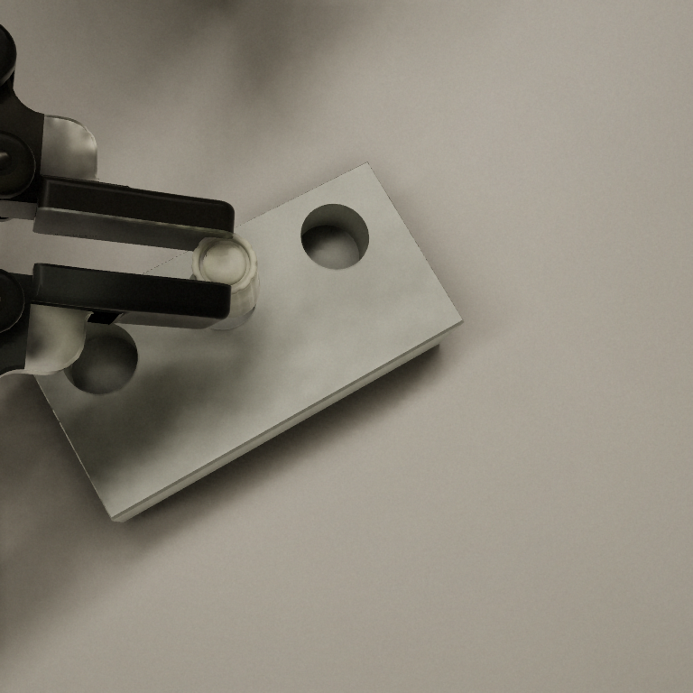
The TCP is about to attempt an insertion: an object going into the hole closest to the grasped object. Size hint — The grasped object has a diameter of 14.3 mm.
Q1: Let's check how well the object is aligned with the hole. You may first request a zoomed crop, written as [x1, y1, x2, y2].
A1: [150, 230, 320, 400]
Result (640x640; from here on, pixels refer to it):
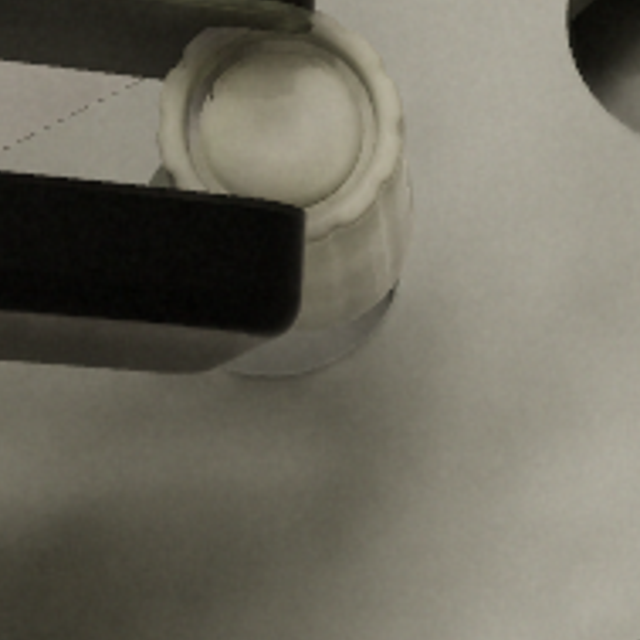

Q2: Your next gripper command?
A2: Tilt the object's top 3° right and 5° up in the image, pivoting on its bottom. Shift the object 2 mm left and 4 mm up in the image. Then push it straight in.

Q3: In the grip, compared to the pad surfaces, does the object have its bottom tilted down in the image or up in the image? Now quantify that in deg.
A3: Down, 1°
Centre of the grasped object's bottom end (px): [300, 219]
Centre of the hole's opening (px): [269, 244]
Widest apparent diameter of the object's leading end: 230 px
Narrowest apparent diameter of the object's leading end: 225 px
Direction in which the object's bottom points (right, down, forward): [-0.09, 0.12, 0.99]

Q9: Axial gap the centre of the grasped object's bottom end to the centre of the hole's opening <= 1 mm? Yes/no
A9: No
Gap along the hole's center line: 21 mm
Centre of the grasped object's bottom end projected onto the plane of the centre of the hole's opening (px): [295, 303]
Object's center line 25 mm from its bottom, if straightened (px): [309, 95]
